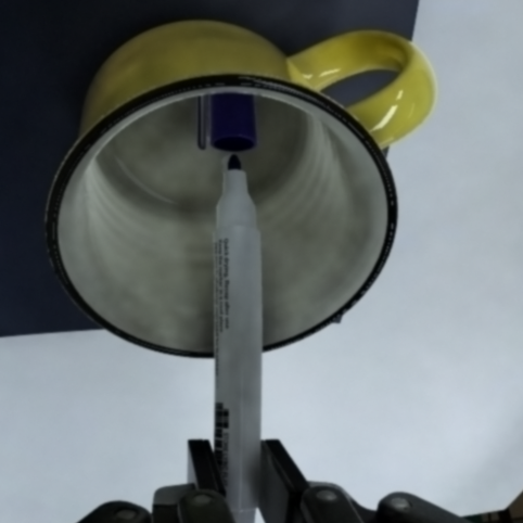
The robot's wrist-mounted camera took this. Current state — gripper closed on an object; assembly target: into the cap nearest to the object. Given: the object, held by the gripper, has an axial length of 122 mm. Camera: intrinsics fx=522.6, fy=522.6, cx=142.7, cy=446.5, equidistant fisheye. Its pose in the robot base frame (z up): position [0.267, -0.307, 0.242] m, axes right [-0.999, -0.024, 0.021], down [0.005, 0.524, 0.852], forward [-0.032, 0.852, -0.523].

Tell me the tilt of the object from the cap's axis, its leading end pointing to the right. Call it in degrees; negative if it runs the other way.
-1

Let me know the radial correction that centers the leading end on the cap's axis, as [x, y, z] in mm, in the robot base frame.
[0.3, -1.4, 1.2]

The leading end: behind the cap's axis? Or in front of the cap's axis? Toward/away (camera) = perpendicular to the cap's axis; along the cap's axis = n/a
Behind

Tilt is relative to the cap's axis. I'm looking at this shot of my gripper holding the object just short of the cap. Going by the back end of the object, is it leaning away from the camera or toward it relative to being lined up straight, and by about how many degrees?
Toward the camera, 5°

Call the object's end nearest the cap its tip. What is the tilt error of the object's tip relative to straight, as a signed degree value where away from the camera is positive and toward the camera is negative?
+5°

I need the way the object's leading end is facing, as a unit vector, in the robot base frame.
[-0.01, -0.60, -0.80]

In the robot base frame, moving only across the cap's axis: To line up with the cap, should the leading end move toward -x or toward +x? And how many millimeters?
+x, 0.3 mm
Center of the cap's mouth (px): (233, 144)
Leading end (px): (233, 154)
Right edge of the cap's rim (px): (254, 144)
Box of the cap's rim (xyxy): [213, 136, 254, 151]
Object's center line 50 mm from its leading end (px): (237, 298)
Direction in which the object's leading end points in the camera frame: [0.01, -1.00, -0.10]
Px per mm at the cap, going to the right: 3.1
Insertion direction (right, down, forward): [0.00, -0.98, -0.19]
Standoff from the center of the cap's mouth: 3.0 mm
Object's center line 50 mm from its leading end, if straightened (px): (236, 300)
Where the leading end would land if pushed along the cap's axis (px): (233, 146)
